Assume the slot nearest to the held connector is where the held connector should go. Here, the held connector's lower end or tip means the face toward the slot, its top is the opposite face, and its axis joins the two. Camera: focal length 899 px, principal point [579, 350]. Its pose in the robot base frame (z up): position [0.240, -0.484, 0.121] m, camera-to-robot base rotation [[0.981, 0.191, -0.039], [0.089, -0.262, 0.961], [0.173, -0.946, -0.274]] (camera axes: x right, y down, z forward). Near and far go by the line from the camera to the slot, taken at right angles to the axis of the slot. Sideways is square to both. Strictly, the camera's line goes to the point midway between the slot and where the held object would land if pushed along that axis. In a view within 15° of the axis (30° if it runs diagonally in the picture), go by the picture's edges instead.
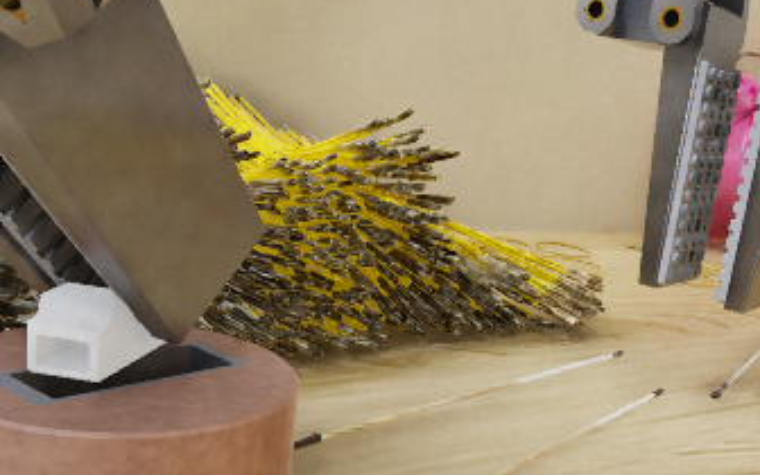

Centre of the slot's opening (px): [129, 369]
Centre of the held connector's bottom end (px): [114, 349]
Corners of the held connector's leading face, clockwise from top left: [25, 372], [126, 321], [187, 331], [99, 383]
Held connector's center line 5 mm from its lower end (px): [115, 317]
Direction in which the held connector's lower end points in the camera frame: [-0.16, 0.95, 0.28]
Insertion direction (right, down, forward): [-0.17, 0.95, 0.27]
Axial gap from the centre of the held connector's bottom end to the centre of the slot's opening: 0.6 mm
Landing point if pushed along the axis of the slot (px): [114, 353]
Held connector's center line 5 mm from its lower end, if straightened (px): [115, 317]

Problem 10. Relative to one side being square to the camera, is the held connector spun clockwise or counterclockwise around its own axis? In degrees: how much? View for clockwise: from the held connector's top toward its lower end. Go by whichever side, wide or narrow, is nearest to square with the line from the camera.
Clockwise, 27°

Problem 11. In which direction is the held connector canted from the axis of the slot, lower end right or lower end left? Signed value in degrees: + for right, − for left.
1

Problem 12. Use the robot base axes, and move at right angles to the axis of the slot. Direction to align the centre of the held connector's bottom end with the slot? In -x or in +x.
+x

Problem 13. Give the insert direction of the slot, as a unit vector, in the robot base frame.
[0.00, 0.00, -1.00]

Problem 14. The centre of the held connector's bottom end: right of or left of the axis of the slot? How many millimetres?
Left, 2.0 mm

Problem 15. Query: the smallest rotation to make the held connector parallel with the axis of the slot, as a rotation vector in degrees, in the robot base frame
[-1, 1, 0]

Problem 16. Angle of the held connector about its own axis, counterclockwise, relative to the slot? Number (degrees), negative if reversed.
30

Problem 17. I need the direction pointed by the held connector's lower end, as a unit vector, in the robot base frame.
[0.01, 0.01, -1.00]

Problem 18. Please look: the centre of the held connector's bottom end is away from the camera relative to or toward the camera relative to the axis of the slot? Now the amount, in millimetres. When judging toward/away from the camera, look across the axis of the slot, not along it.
Away, 6.7 mm

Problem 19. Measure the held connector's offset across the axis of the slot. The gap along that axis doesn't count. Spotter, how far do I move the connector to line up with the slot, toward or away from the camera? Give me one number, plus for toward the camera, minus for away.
+6.7 mm

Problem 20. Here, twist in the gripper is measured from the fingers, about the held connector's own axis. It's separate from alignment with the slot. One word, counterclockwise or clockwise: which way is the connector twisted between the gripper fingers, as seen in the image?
counterclockwise
